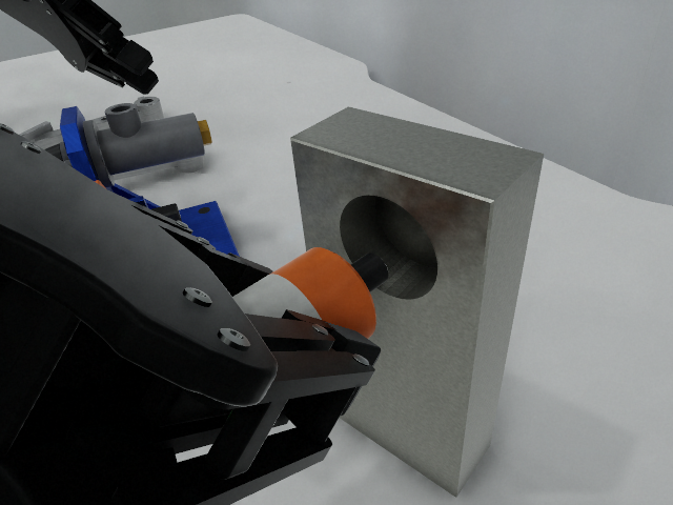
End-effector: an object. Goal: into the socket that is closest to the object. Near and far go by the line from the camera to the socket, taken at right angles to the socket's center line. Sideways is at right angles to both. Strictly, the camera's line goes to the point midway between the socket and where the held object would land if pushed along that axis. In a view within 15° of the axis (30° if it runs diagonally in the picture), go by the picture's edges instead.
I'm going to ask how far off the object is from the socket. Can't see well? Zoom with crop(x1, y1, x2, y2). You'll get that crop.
crop(230, 140, 470, 380)
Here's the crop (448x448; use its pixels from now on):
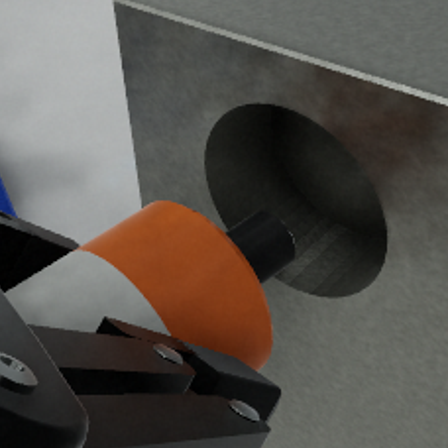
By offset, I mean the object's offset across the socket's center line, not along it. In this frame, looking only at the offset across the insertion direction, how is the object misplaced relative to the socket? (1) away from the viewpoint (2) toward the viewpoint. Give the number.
1
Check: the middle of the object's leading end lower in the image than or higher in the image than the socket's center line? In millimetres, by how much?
Lower, 2 mm
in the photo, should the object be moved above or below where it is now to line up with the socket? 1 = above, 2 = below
1
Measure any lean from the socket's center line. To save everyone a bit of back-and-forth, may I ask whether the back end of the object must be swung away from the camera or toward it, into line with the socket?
Toward
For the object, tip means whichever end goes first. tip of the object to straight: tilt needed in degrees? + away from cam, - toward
+6°
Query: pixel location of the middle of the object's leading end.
[275, 236]
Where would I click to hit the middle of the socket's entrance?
[290, 204]
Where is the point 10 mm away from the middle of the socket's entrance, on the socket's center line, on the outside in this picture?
[248, 239]
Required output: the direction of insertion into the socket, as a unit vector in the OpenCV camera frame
[0.64, -0.50, 0.58]
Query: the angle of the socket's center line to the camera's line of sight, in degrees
50°
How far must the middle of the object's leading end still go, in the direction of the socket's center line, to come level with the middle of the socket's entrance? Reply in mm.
5 mm
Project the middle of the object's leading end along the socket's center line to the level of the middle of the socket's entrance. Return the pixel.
[294, 220]
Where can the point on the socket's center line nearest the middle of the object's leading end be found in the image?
[271, 220]
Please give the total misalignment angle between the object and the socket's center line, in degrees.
8°
